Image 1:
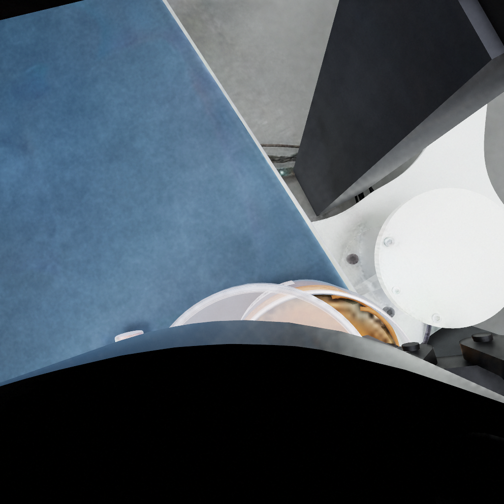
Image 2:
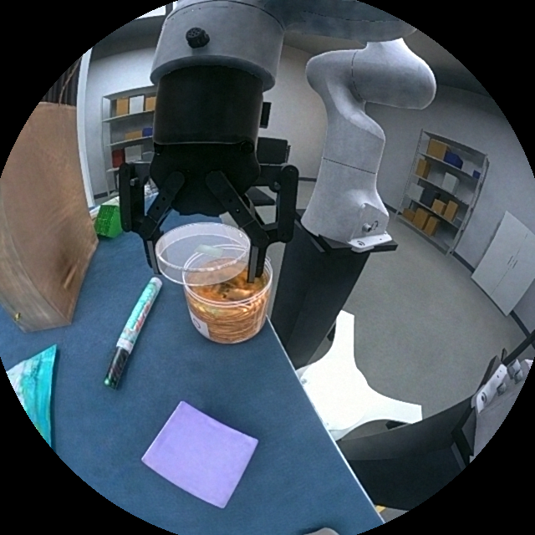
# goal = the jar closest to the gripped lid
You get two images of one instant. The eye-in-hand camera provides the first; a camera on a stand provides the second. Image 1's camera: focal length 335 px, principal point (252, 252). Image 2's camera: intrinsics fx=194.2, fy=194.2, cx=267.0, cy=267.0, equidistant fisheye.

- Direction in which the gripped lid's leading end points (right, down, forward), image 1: [0.04, 0.08, 1.00]
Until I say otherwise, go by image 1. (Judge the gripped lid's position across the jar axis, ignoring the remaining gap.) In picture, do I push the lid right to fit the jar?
Yes
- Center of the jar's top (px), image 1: (323, 392)
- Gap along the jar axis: 7.3 mm
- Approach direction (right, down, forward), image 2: [-0.11, 0.78, 0.62]
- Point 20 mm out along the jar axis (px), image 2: (227, 249)
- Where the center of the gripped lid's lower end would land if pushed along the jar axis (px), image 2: (203, 262)
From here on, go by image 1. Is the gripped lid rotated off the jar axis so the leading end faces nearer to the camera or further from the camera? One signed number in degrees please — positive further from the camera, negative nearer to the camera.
3
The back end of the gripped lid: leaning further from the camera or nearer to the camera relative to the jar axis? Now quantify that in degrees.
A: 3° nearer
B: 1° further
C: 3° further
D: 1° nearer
A
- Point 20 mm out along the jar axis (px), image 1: (332, 416)
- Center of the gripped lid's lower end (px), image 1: (262, 393)
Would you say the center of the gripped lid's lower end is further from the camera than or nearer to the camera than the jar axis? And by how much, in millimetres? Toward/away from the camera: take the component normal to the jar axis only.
Nearer, 6.1 mm
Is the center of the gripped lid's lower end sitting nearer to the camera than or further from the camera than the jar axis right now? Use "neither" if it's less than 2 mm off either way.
Nearer
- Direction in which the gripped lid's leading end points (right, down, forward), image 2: [-0.13, 0.81, 0.58]
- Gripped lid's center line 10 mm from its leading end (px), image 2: (202, 245)
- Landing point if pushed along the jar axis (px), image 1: (262, 386)
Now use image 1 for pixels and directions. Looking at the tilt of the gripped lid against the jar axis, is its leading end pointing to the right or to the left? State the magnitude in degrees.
Left, 1°
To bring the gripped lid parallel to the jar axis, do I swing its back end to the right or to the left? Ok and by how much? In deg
Left, 1°
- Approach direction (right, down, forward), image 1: [0.05, 0.02, 1.00]
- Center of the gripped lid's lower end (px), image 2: (203, 255)
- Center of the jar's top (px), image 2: (227, 268)
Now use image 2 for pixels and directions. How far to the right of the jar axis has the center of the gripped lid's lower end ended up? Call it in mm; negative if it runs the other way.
-20.9
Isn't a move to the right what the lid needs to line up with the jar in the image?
Yes
